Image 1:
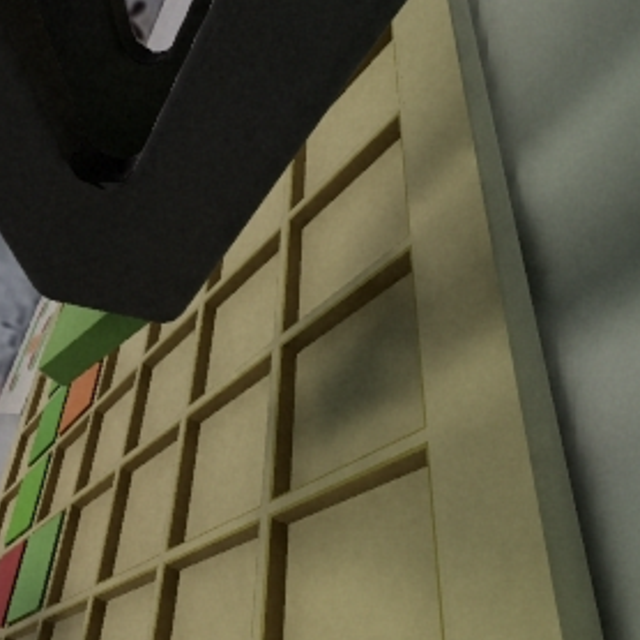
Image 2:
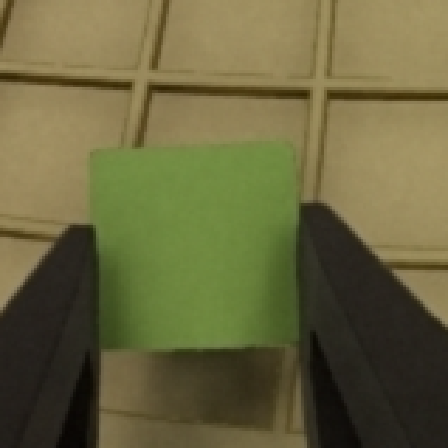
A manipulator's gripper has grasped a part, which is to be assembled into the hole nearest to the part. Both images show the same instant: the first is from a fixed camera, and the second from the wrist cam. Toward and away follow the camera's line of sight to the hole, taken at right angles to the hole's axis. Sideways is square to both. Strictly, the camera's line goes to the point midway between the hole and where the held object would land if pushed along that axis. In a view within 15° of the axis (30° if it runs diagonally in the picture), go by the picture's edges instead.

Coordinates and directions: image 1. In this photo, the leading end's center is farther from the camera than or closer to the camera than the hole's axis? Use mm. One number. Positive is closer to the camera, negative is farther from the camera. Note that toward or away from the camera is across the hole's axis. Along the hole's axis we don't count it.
-6.7
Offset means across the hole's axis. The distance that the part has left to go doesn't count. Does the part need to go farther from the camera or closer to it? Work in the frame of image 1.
Closer to the camera, by 6.7 mm.
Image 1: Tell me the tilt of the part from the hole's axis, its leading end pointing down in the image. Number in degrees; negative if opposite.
13
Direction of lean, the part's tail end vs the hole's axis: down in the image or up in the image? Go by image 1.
up
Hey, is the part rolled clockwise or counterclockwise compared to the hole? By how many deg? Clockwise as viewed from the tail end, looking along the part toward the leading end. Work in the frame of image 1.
counterclockwise, 9 degrees
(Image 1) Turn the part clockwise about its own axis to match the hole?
yes
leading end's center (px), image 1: (149, 273)
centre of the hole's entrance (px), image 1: (337, 377)
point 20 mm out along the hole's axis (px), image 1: (212, 307)
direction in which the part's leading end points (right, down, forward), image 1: [0.66, 0.53, 0.53]
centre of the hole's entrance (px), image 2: (189, 333)
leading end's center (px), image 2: (196, 249)
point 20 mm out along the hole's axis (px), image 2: (162, 296)
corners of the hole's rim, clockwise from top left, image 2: (116, 243), (291, 258), (269, 428), (83, 405)
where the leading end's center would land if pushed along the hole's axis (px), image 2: (226, 306)
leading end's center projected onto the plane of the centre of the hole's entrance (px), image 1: (314, 365)
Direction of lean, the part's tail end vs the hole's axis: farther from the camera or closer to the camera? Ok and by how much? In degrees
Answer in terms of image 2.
closer, 13 degrees
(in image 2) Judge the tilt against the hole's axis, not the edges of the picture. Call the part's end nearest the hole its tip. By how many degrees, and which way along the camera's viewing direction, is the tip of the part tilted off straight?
13° away from the camera
